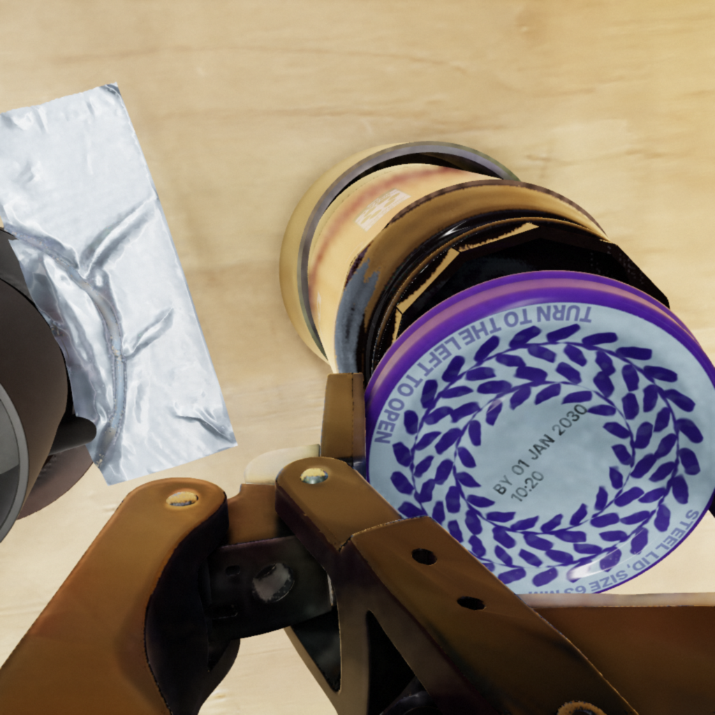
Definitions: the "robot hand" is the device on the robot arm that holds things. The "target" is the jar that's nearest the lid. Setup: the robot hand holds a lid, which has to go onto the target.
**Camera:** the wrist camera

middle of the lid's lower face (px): [535, 438]
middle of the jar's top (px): [535, 382]
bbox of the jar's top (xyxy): [384, 227, 682, 522]
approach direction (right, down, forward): [-0.13, -0.26, 0.96]
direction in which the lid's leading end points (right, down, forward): [0.00, -0.44, 0.90]
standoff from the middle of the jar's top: 9 mm
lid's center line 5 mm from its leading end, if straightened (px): [544, 448]
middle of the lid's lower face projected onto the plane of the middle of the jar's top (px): [519, 421]

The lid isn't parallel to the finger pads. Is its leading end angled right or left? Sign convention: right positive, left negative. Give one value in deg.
0

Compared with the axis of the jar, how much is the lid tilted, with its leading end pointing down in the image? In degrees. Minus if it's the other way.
-10

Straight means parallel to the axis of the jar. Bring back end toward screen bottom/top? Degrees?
Toward screen top, 10°

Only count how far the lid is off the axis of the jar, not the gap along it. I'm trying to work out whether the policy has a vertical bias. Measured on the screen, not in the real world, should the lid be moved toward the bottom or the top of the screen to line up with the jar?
Top

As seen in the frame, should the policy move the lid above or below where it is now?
Above

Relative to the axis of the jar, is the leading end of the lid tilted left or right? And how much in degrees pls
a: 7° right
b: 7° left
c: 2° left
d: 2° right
a
